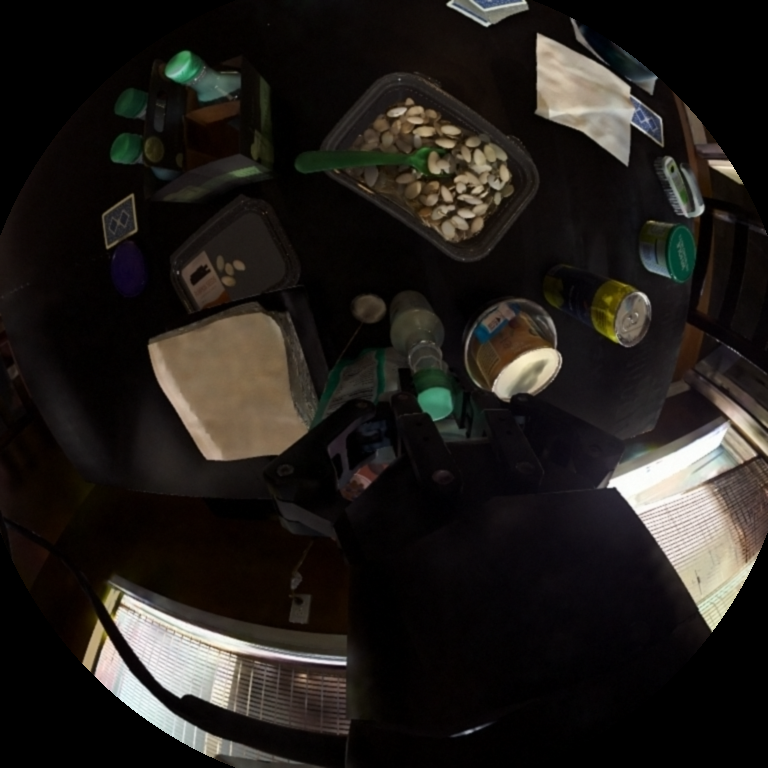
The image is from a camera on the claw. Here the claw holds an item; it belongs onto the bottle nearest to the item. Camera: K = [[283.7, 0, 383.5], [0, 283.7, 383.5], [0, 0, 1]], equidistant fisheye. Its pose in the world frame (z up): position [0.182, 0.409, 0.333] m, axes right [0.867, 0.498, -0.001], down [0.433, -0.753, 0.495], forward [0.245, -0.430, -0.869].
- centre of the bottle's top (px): [428, 368]
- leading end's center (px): [428, 384]
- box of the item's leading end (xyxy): [408, 367, 448, 401]
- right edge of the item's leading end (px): [448, 379]
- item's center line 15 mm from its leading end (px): [433, 400]
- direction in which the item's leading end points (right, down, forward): [-0.03, -0.56, 0.83]
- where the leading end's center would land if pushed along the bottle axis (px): [423, 366]
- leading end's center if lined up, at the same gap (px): [433, 387]

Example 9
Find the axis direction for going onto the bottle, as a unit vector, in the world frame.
[0.00, 0.00, -1.00]

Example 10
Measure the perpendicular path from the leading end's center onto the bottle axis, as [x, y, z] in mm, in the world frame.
[3.7, -0.2, 0.0]

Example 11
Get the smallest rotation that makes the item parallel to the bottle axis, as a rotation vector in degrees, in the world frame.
[-3, -4, 0]

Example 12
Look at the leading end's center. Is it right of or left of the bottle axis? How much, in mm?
left, 2.3 mm

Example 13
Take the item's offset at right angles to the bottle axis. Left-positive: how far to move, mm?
-2.3 mm

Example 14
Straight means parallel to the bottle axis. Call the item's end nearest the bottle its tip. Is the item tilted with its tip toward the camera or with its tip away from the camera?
It's tilted 5° with its tip toward the camera.

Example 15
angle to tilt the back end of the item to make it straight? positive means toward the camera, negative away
+5°

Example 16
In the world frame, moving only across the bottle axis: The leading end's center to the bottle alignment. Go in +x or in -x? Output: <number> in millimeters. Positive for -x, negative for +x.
-3.7

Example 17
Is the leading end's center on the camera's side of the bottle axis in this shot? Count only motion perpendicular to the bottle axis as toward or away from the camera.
yes

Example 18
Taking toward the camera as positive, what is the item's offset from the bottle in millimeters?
2.9 mm
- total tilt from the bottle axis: 5°
